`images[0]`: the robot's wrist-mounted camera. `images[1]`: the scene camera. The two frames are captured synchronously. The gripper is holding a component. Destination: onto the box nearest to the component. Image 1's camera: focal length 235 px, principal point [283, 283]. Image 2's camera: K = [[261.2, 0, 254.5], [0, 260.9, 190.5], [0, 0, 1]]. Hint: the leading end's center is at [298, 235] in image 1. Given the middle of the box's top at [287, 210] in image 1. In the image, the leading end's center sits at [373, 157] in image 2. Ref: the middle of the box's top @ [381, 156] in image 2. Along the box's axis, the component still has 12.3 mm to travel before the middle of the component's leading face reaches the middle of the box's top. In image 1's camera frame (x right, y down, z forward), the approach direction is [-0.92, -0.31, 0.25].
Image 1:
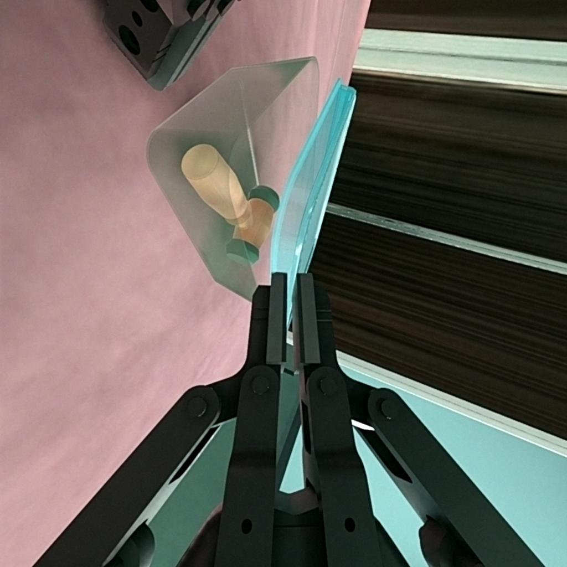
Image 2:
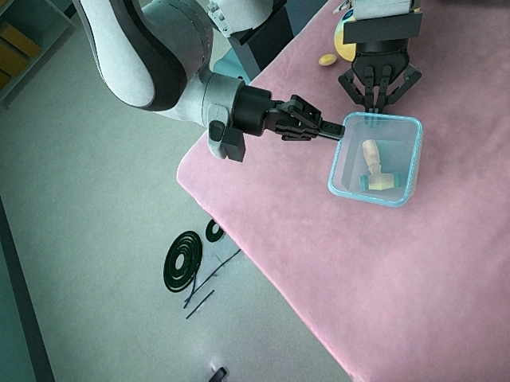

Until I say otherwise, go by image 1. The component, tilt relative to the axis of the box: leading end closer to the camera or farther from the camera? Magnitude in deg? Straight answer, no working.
closer, 8 degrees

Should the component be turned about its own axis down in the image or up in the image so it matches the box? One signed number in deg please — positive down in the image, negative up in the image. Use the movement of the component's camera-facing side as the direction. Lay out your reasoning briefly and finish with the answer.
Across its leading end, its midline runs from [269, 310] to [318, 183]
Matched to the box, that would run from [269, 312] to [319, 181]
So it's rolled about 2° up in the image
Answer: 2

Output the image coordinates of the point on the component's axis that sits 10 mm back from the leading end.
[313, 239]

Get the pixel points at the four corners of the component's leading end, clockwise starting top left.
[344, 66], [305, 242], [268, 346], [271, 209]

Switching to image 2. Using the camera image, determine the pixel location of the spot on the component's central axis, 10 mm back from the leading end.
[374, 155]

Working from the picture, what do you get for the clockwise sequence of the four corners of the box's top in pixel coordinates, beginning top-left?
[354, 119], [425, 121], [414, 201], [338, 190]

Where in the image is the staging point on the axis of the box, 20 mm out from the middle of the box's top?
[382, 150]

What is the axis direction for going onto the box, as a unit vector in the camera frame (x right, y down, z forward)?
[0.37, 0.35, 0.86]

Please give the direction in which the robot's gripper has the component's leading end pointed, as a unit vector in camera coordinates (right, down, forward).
[0.32, 0.23, 0.92]

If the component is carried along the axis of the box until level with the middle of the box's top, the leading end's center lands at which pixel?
[373, 160]

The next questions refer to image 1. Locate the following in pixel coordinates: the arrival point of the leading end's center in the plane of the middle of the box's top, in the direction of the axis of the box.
[281, 230]
